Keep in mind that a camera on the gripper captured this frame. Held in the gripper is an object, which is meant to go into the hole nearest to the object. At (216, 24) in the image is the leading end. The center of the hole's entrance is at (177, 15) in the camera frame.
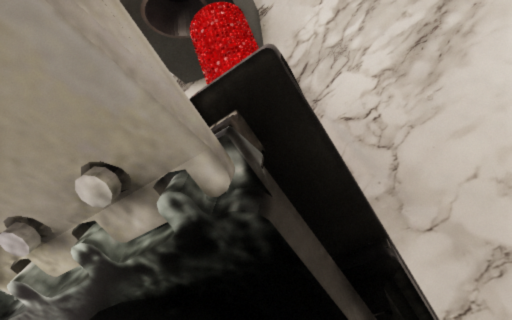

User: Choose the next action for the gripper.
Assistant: Swing the object's back end 12° to the left and 6° further from the camera, pivoting on its leading end. Move the object 26 mm to the left and 5 mm further from the camera. Then push it straight in.
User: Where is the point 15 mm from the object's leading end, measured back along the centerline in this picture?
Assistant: (223, 41)
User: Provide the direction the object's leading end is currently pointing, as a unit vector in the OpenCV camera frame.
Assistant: [-0.34, -0.90, 0.29]
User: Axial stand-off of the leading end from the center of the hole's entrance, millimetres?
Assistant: 12 mm
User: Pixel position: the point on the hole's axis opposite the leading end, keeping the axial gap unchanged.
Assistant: (178, 30)
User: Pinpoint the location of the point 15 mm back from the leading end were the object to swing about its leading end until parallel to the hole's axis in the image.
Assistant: (218, 43)
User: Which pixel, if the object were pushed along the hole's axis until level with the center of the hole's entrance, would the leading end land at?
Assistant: (215, 10)
